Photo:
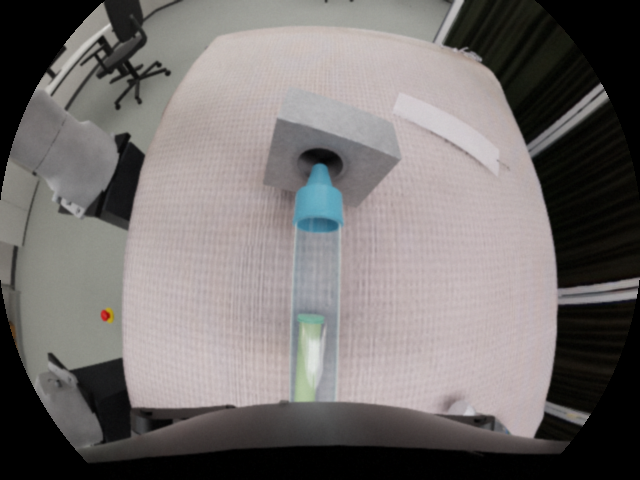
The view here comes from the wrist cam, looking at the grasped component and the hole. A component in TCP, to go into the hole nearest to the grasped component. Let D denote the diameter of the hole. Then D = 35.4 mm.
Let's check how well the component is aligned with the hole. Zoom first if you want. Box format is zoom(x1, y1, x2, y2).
zoom(240, 100, 440, 300)
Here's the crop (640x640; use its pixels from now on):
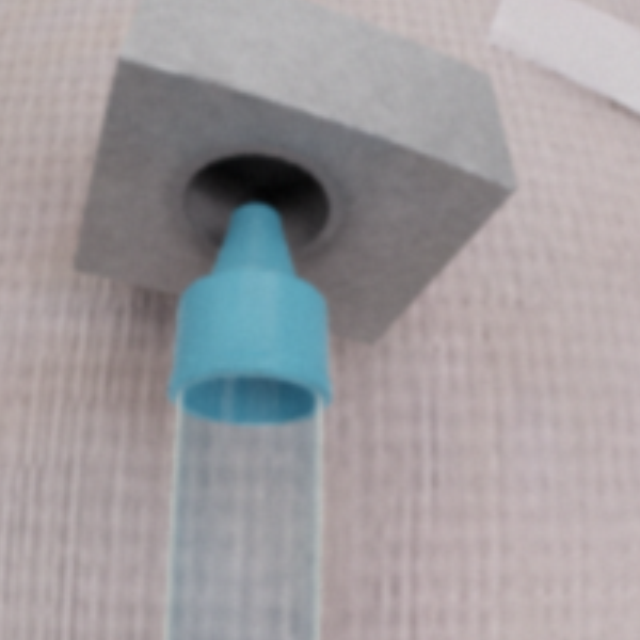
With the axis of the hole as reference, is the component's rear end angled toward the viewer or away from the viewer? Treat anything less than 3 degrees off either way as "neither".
Away
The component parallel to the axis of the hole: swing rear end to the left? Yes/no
Yes
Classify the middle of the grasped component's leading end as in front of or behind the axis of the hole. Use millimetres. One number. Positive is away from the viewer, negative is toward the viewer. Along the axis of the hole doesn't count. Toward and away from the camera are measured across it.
0.4
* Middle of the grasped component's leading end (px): (256, 215)
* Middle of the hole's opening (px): (255, 208)
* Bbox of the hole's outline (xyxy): [182, 154, 329, 255]
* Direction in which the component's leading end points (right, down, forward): [0.03, -0.96, 0.28]
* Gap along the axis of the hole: 1.7 mm
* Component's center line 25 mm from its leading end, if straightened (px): (247, 297)
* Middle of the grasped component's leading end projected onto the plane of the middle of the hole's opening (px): (256, 209)
